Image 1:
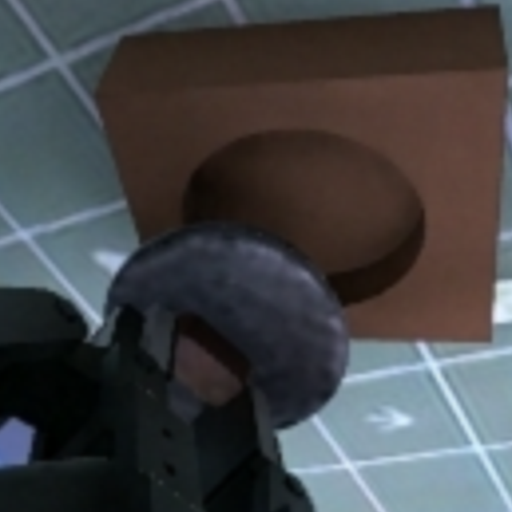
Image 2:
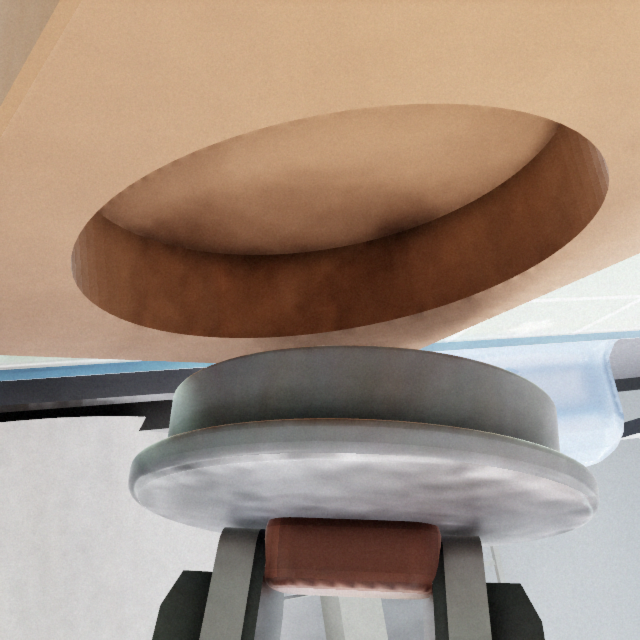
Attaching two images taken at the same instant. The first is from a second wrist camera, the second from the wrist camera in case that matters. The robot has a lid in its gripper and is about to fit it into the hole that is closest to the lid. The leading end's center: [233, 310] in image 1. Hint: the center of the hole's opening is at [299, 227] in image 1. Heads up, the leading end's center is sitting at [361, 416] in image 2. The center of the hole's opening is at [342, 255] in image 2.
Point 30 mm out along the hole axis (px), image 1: [287, 316]
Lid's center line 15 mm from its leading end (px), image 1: [220, 345]
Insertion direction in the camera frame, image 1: [0.18, -0.67, 0.72]
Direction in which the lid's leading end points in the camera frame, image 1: [0.25, -0.48, 0.84]
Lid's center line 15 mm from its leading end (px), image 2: [358, 526]
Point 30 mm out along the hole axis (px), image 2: [388, 515]
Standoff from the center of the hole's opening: 15 mm
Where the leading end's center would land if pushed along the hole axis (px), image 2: [343, 312]
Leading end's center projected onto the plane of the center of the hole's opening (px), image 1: [242, 267]

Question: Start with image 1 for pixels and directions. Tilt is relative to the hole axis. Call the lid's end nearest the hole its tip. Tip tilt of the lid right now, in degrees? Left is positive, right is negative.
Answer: -5°

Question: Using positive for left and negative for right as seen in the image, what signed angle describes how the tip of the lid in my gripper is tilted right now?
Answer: -5°

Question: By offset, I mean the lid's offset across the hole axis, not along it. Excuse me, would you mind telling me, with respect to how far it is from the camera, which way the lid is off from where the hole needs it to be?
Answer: Too far from the camera

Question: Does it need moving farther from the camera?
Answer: No.

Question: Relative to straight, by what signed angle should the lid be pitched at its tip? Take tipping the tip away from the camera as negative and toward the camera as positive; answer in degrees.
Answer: +13°

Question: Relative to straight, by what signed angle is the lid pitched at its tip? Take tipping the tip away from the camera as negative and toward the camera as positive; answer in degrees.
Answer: -13°
